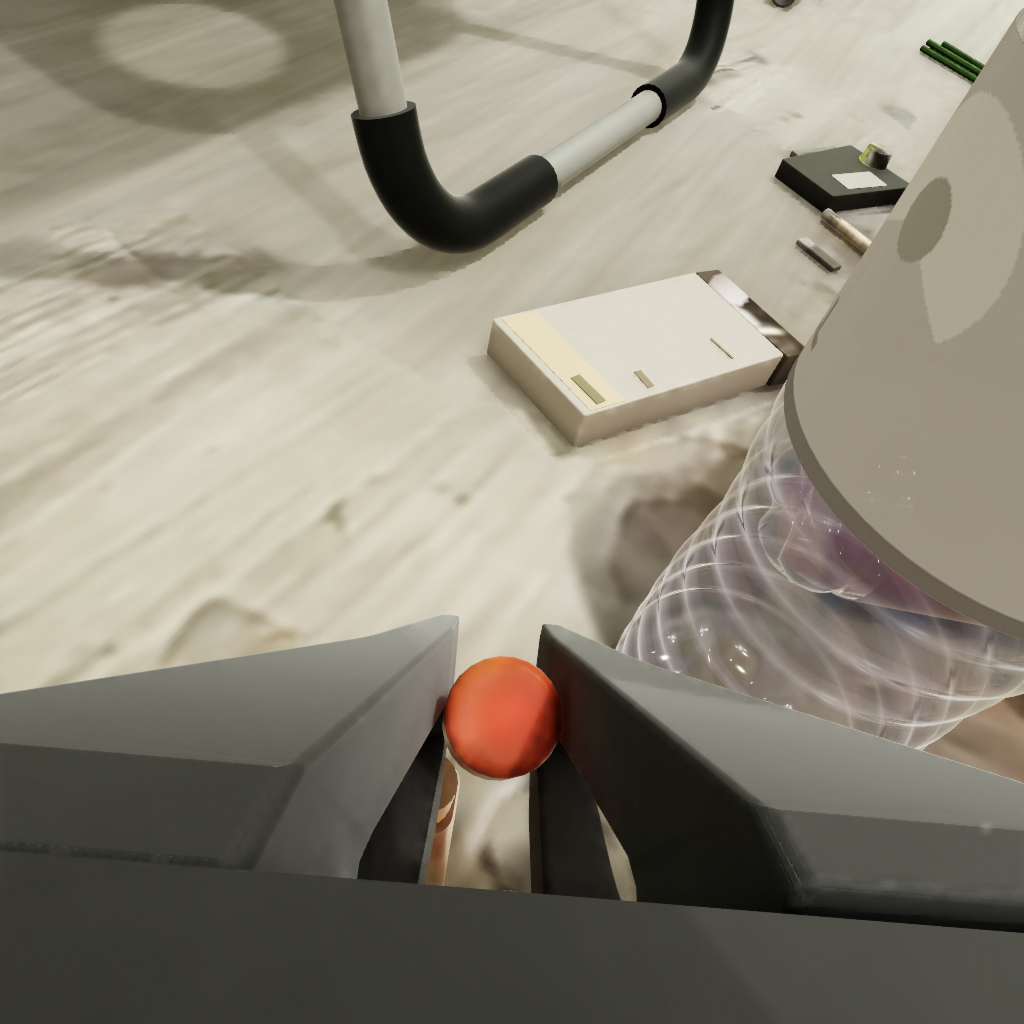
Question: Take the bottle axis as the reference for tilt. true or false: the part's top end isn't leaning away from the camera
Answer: true

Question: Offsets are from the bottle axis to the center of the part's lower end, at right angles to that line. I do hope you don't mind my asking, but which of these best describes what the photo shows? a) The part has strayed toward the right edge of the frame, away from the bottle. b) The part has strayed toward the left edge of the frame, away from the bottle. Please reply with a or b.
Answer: a

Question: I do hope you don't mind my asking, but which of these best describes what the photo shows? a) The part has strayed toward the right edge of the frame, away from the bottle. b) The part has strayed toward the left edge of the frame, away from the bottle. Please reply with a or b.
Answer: a

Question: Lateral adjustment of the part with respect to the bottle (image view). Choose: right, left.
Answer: Left

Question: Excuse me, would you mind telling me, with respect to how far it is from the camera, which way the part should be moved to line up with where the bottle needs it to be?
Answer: Farther from the camera

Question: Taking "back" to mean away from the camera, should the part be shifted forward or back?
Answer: back

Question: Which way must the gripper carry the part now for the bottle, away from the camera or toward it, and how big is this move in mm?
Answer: Away from the camera, 2 mm.
